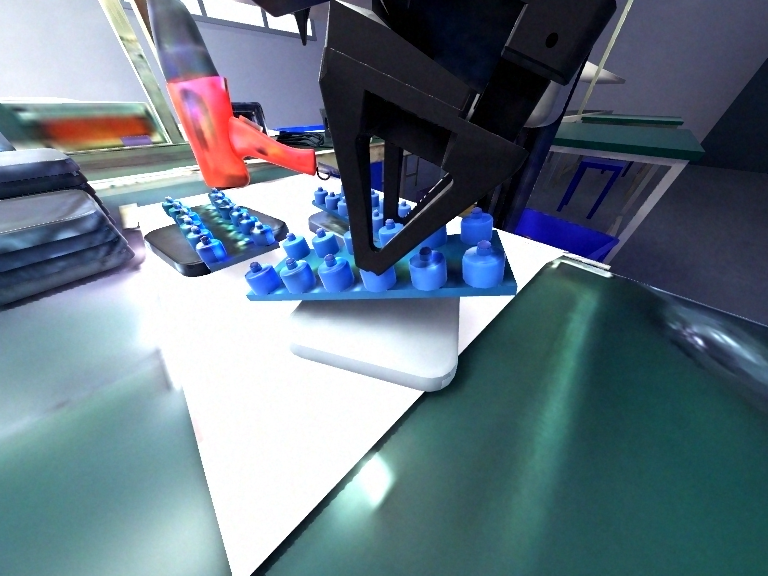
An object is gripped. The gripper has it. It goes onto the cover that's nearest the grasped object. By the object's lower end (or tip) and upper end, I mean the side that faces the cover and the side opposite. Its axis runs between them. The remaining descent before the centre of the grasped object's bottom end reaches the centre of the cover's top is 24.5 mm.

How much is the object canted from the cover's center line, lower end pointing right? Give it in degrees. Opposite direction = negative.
13.1
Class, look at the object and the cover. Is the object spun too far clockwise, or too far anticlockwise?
anticlockwise
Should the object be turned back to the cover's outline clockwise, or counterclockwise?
clockwise
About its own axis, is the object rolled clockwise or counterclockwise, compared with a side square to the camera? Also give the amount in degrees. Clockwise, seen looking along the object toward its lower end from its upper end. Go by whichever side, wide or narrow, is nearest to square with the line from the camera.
24.5° clockwise
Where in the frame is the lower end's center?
(371, 270)
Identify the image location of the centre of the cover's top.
(383, 295)
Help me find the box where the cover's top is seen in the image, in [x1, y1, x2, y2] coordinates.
[270, 248, 461, 386]
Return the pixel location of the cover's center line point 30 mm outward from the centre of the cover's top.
(383, 263)
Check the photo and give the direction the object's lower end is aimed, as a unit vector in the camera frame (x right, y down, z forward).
[0.22, 0.78, 0.58]
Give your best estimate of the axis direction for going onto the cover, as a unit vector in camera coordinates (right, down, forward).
[-0.01, 0.76, 0.65]
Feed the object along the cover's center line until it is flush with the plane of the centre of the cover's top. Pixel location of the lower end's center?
(372, 295)
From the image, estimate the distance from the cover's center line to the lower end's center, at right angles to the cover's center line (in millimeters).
8.5
